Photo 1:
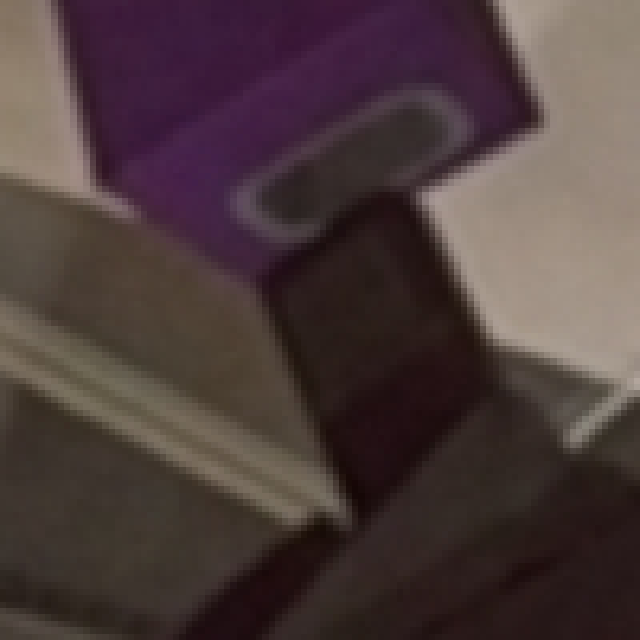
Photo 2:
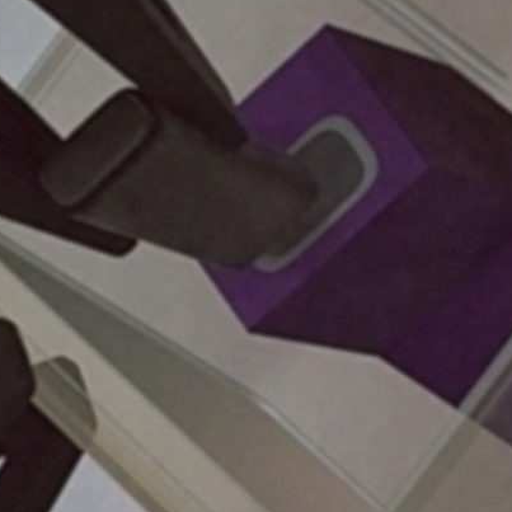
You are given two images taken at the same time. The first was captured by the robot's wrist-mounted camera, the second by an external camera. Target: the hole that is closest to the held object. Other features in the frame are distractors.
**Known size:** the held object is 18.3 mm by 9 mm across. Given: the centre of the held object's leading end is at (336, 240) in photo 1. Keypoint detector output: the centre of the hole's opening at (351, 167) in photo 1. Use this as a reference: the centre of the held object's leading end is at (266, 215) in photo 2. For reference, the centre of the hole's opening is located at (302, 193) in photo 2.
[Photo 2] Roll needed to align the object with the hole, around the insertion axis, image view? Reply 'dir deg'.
cw 2
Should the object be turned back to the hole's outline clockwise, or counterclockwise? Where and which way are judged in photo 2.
clockwise
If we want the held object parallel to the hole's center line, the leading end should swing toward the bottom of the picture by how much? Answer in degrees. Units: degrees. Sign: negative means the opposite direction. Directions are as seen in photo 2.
-3
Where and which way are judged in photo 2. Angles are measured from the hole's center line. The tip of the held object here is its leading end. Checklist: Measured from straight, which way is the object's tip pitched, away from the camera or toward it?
The tip is pitched 4° away from the camera.
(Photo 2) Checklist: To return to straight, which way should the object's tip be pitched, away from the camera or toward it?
The tip should be pitched 4° toward the camera.
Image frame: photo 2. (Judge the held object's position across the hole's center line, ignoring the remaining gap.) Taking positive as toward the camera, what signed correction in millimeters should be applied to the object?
+1.7 mm
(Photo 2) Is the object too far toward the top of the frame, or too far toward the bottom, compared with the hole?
Too far toward the bottom
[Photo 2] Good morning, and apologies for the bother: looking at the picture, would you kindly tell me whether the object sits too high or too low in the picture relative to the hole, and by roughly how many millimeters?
Too low, by 4.1 mm
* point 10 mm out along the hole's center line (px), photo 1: (379, 250)
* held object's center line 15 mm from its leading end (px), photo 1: (391, 365)
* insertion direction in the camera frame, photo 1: [-0.27, -0.87, 0.40]
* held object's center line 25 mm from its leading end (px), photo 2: (197, 188)
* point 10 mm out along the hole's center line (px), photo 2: (270, 185)
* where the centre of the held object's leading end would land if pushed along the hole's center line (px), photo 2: (284, 219)
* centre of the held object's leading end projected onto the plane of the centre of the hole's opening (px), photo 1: (320, 193)
